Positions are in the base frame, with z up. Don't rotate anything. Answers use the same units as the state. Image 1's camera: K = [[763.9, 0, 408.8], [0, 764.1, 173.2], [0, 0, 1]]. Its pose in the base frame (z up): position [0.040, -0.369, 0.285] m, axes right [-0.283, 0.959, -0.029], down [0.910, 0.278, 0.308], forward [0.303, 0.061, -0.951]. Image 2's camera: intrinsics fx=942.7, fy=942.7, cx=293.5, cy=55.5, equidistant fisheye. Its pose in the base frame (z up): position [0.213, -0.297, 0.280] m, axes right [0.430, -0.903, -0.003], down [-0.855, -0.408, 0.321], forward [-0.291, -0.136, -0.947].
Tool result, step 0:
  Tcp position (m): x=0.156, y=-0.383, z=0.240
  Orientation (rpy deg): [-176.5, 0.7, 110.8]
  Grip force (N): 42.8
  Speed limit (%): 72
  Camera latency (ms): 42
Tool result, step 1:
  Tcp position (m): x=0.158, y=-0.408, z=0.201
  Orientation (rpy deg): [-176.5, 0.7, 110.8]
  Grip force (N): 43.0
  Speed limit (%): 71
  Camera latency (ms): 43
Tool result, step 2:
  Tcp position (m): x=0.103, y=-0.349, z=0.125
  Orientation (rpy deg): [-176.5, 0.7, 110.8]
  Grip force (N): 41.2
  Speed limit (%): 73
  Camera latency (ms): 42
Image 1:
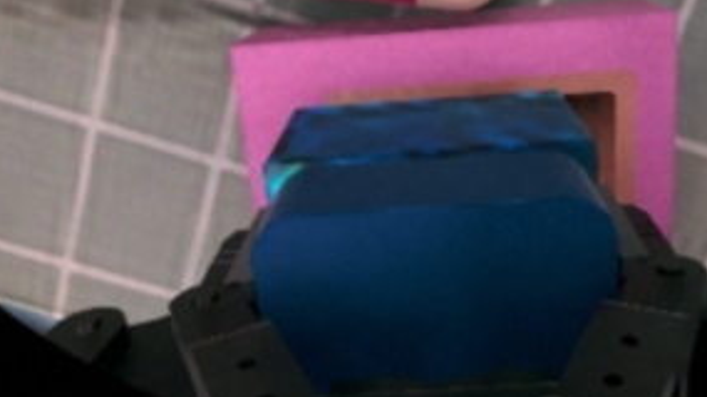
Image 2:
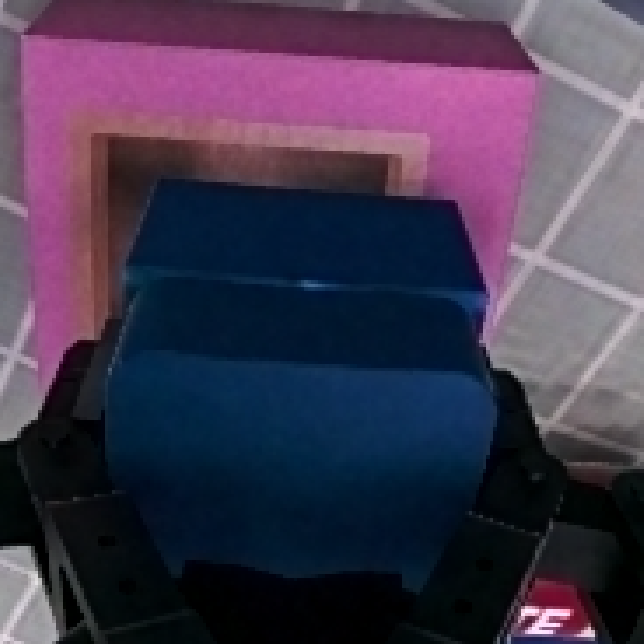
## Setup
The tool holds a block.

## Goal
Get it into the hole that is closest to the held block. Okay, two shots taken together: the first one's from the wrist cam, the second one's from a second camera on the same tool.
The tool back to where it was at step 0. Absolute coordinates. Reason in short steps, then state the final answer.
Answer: Now at x=0.103, y=-0.349, z=0.125
Move by x=0.053, y=-0.034, z=0.115
x: 0.103 + 0.053 = 0.156
y: -0.349 - 0.034 = -0.383
z: 0.125 + 0.115 = 0.240
=> x=0.156, y=-0.383, z=0.240

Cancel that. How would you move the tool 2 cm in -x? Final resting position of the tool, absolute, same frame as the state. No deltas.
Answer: x=0.083, y=-0.349, z=0.125

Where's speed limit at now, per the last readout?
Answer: 73%

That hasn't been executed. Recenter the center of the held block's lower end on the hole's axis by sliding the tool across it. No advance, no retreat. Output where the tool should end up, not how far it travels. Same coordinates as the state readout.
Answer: x=0.103, y=-0.335, z=0.125
